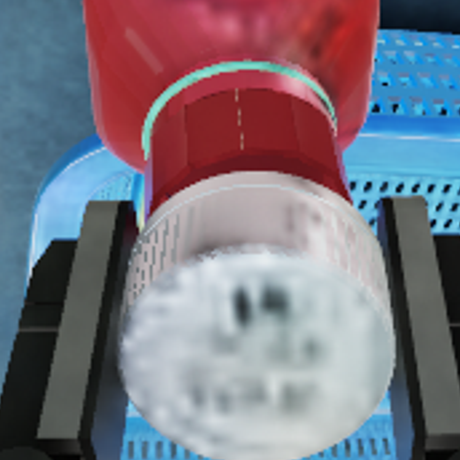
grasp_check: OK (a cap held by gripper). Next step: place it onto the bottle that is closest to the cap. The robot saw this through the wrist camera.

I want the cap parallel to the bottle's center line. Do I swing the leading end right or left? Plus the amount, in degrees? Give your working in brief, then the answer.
Leading end at (257, 280)
10 mm back along its center line: (256, 328)
If it were straight, that would be at (263, 339)
The difference has a component of 6.0 px left
At about 6.86 px/mm, that's 6.0 / 6.86 = 0.9 mm
Its tail end leans asin(0.9 / 10) = 5° that way, so its leading end points right
Answer: left, 5°
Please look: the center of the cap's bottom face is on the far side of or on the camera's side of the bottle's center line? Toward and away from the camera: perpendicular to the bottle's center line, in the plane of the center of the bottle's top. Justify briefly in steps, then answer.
Leading end at (257, 280), bottle at (250, 221)
Gap along the axis ≈ 9.5 mm
Pushed straight on, it lands at (251, 230)
Its miss has a component of 9.0 px away from the camera
Scale that way ≈ 4.03 px/mm
Offset = 9.0 / 4.03 = 2.2 mm
Answer: far side
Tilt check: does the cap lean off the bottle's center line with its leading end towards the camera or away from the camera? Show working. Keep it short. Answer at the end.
If it were straight, the cap would be seen about 54° from end-on
It's seen about 41° from end-on
Its tail end leans 54 - 41 = 13° towards the camera, so its leading end points away from the camera
Answer: away
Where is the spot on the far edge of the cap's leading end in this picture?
(265, 380)
